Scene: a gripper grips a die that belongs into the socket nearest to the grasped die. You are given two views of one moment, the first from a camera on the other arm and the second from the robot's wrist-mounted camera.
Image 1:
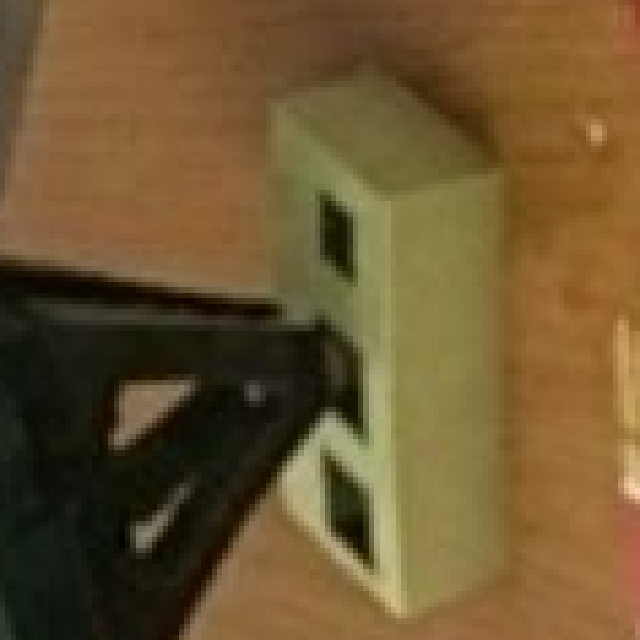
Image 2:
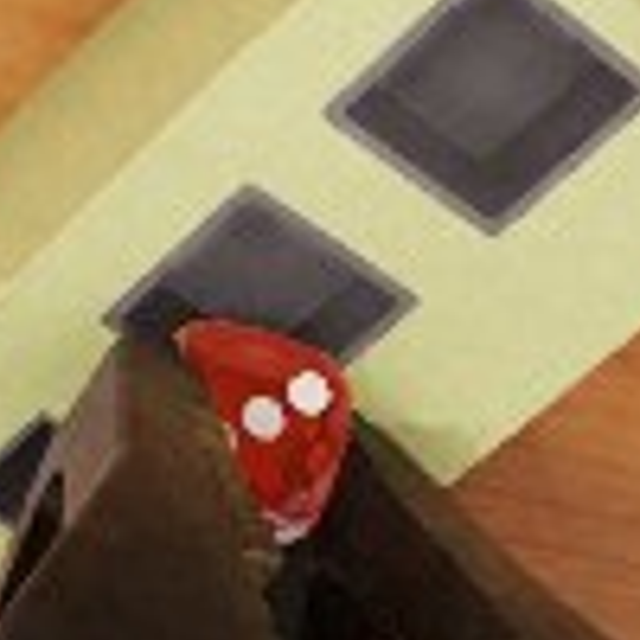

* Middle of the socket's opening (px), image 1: (340, 378)
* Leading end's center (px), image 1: (319, 384)
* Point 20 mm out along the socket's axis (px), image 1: (267, 405)
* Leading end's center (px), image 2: (260, 352)
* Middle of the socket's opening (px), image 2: (260, 311)
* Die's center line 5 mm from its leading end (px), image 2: (247, 403)
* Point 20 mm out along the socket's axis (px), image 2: (265, 458)
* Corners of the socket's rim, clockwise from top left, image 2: (117, 319), (249, 197), (403, 301), (269, 416)
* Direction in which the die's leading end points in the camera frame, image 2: [0.24, -0.85, 0.46]
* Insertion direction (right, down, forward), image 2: [-0.04, -0.49, 0.87]
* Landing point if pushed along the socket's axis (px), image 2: (259, 313)
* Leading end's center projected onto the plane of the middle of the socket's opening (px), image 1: (340, 376)
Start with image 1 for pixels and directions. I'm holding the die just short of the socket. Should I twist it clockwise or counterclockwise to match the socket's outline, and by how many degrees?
Clockwise, 21 degrees.
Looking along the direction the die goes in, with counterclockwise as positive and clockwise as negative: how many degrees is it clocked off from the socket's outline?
21°
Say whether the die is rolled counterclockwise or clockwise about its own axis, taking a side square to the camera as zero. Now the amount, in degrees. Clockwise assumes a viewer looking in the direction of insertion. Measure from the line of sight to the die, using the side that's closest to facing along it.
Unclear from this view: probably between 12° clockwise and 19° counterclockwise. A closer look or another angle would help.
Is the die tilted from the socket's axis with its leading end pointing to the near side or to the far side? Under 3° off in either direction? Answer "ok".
Far side
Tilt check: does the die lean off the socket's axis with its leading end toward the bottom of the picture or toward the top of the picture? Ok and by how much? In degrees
33° down
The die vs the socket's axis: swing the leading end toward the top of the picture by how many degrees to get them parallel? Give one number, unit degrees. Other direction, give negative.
33
